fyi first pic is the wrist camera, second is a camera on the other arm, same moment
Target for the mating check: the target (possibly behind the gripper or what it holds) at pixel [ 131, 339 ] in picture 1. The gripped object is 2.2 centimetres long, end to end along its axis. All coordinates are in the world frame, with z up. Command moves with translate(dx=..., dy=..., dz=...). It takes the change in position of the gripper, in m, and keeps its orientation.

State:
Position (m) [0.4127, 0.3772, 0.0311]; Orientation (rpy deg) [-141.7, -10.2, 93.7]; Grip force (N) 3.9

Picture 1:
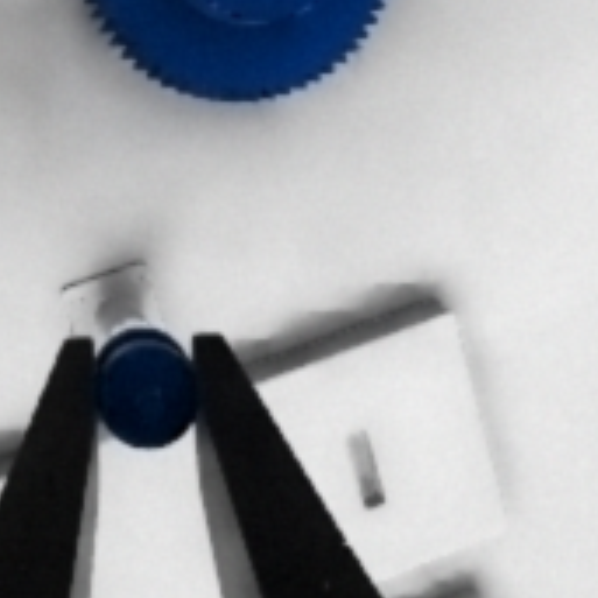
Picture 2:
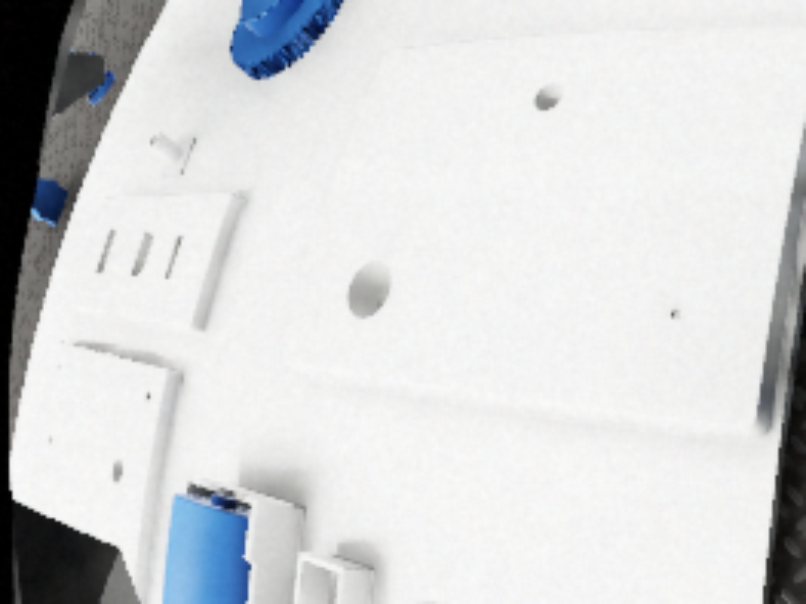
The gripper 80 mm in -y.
translate(dx=0.0000, dy=-0.0800, dz=0.0000)
